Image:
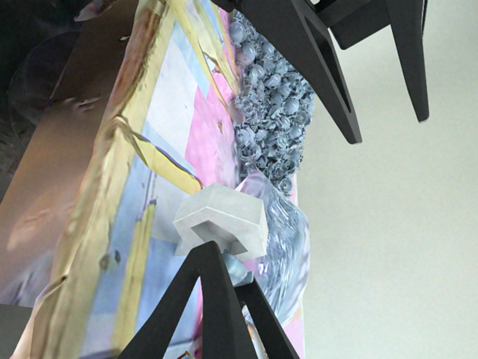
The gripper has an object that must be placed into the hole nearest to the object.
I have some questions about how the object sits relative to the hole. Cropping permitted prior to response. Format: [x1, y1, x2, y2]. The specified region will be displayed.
[170, 130, 320, 280]
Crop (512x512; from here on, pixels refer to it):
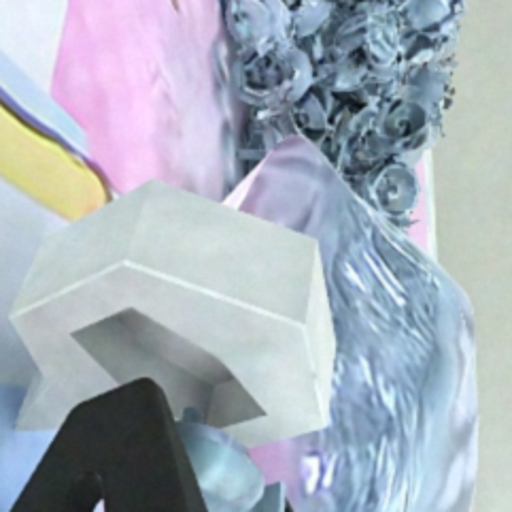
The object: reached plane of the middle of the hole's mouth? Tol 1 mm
no
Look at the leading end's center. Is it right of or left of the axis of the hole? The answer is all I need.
right
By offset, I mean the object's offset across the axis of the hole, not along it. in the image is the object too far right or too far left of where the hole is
too far right
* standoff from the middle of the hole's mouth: 7.3 mm
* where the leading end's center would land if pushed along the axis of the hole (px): [201, 374]
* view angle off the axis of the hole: 59°
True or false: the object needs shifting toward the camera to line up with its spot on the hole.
False
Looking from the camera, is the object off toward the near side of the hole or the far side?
Near side
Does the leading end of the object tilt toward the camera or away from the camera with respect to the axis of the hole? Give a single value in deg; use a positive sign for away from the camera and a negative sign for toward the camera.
2
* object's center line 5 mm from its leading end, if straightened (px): [185, 440]
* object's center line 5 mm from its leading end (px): [188, 440]
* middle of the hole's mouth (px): [170, 375]
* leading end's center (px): [192, 412]
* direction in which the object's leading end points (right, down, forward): [0.08, -0.67, 0.74]
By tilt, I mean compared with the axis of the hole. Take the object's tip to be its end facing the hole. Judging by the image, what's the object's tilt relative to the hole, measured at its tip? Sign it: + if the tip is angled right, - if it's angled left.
-5°
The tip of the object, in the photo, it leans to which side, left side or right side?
left
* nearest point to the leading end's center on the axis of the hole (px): [160, 413]
